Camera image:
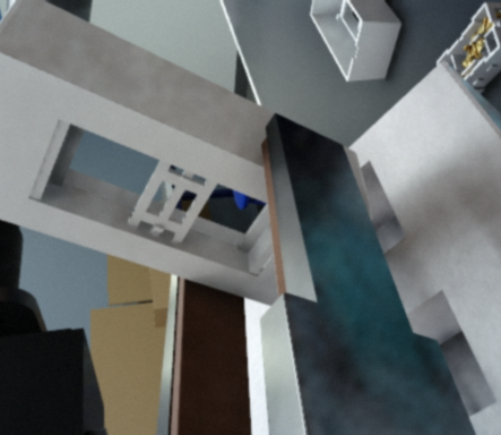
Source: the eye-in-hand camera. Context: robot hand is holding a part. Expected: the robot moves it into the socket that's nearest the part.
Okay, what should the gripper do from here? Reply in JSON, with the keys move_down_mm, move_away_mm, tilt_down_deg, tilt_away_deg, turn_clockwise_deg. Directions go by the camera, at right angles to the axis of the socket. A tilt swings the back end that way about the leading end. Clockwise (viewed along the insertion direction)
{"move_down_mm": 0.1, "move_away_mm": 8.8, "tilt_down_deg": 1, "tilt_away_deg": -19, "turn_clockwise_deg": 3}

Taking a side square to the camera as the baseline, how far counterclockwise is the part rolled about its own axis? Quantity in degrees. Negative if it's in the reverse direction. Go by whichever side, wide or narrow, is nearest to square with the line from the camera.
-34

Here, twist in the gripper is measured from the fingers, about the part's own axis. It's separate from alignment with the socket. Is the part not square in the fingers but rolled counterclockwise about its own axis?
yes
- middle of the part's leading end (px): [325, 235]
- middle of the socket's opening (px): [334, 239]
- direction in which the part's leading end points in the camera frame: [0.85, 0.34, 0.40]
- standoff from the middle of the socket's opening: 1.4 cm
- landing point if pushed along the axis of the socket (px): [358, 248]
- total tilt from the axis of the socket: 19°
